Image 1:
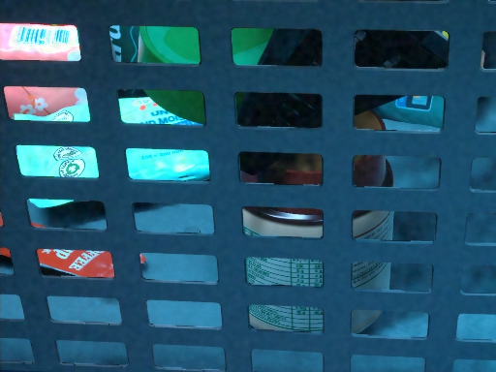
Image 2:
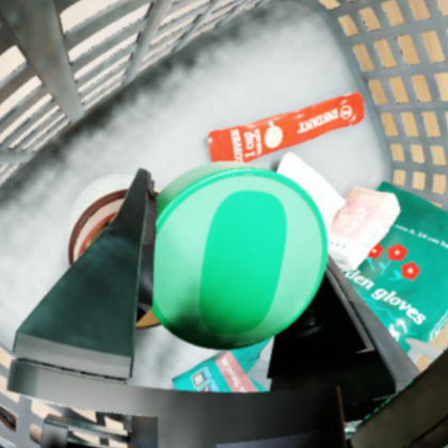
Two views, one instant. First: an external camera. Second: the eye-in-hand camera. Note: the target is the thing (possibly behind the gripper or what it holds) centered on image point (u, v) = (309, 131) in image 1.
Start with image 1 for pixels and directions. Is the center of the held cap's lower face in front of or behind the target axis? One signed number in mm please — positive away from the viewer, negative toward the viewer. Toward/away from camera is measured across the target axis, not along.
8.5
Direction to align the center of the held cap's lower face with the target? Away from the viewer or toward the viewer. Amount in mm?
toward, 8.5 mm
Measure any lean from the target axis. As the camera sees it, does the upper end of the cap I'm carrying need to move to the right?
No
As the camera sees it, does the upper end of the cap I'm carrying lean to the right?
Yes
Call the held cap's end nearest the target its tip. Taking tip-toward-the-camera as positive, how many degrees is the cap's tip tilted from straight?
-7 degrees
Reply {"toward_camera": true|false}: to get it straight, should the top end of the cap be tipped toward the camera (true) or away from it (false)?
{"toward_camera": false}
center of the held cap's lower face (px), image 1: (226, 72)
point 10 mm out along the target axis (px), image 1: (308, 108)
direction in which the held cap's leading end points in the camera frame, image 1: [-0.08, 0.75, 0.66]
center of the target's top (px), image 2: (143, 272)
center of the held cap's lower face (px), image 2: (225, 248)
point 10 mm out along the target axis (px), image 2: (149, 282)
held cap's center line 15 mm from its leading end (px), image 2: (238, 263)
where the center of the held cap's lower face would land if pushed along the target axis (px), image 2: (204, 232)
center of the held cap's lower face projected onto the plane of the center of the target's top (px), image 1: (228, 121)
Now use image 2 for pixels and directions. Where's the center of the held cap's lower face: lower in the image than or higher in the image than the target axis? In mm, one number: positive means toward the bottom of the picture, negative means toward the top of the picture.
-13.8
